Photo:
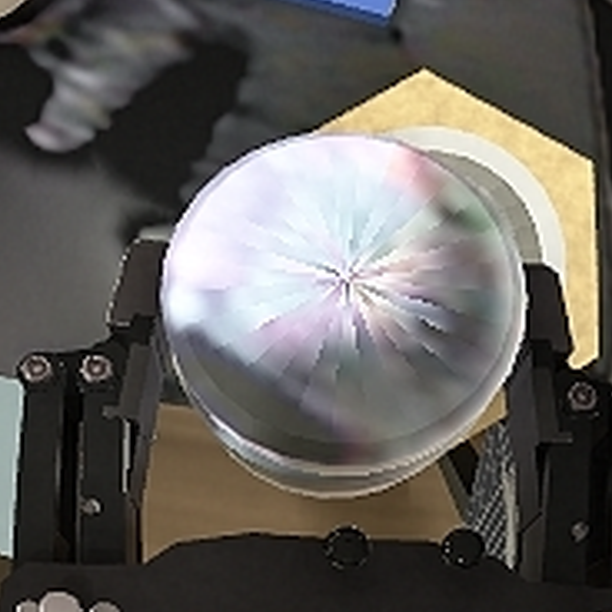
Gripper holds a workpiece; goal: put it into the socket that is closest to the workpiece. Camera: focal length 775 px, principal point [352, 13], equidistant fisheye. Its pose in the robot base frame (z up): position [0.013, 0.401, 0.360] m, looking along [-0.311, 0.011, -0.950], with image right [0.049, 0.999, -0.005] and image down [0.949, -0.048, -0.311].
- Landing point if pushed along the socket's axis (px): [337, 344]
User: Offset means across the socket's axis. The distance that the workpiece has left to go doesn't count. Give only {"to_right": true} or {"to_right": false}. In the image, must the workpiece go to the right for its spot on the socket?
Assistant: {"to_right": true}
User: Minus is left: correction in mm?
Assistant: 23.7 mm
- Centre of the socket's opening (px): [427, 266]
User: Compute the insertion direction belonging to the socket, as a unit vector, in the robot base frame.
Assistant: [0.00, 0.00, -1.00]
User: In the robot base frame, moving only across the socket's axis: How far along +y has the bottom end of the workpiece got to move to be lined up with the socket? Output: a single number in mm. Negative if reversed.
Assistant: +24.7
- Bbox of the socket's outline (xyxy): [309, 151, 541, 380]
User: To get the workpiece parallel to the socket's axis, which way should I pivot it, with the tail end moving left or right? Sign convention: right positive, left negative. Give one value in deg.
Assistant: -4
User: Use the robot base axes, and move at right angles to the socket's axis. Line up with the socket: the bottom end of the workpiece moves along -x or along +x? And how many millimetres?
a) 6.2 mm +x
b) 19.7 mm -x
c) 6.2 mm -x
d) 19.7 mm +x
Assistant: b
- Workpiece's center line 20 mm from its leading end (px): [337, 335]
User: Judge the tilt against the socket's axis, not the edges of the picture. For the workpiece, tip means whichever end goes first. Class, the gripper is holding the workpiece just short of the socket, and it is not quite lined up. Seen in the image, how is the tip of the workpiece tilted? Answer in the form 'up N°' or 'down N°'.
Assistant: down 24°
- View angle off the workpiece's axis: 16°
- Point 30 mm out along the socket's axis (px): [439, 267]
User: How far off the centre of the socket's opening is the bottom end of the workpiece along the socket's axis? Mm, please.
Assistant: Hard to tell from nearly end-on: probably 19 to 41 mm. A look from the side would help.
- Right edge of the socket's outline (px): [542, 261]
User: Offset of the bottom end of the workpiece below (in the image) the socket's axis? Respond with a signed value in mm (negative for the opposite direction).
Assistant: +20.9
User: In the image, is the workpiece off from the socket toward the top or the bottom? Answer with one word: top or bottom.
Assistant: bottom
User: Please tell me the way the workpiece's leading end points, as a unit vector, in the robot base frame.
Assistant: [0.40, -0.09, -0.91]
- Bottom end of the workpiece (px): [333, 362]
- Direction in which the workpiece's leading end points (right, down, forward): [-0.07, 0.67, 0.74]
